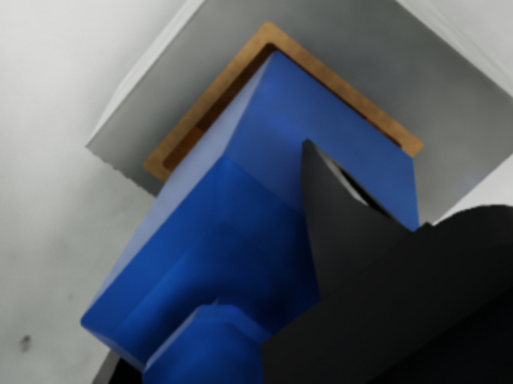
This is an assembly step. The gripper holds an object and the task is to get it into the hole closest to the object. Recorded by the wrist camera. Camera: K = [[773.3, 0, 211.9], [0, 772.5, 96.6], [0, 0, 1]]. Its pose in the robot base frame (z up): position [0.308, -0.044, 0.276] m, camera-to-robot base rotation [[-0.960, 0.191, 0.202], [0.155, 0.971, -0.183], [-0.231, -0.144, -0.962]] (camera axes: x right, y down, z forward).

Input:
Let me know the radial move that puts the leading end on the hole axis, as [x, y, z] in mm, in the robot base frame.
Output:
[2.3, -0.8, 0.5]

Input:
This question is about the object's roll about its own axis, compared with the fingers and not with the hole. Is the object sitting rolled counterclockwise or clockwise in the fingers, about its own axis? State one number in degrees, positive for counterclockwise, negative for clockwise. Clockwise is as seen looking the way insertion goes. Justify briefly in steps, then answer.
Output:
Across its leading end, its midline runs from (221, 113) to (355, 220)
Square in the fingers, that would run from (227, 106) to (348, 226)
So it's rolled about 7° counterclockwise
Final answer: 7

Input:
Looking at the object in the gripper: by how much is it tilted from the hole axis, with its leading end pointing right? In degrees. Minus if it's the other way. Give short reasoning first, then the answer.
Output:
Leading end at (288, 167)
50 mm back along its center line: (260, 265)
If it were straight, that would be at (285, 284)
The difference has a component of 25.5 px left
At about 5.0 px/mm, that's 25.5 / 5.0 = 5.1 mm
Its rear end leans asin(5.1 / 50) = 6° that way, so its leading end points right
Final answer: 6

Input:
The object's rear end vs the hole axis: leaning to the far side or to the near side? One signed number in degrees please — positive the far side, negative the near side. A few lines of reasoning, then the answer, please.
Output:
If it were straight, the object would be seen about 28° from end-on
It's seen about 24° from end-on
Its rear end leans 28 - 24 = 4° to the near side, so its leading end points to the far side
Final answer: -4

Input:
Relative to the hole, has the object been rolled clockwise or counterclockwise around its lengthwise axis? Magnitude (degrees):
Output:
counterclockwise, 2°

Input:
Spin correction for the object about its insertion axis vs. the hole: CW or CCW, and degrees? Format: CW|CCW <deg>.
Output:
CW 2

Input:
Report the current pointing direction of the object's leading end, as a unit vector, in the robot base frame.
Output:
[-0.07, -0.44, -0.90]

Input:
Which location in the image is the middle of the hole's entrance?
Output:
(279, 155)

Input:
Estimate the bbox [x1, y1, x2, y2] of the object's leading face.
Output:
[170, 48, 415, 275]

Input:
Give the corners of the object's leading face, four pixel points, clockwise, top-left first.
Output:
(276, 48), (415, 159), (299, 275), (170, 173)

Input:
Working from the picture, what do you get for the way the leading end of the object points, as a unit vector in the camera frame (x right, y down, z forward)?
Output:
[0.20, -0.31, 0.93]

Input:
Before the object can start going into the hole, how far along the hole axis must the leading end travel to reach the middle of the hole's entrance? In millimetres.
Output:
5.5 mm

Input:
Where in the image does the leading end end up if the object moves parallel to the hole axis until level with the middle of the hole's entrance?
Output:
(288, 157)
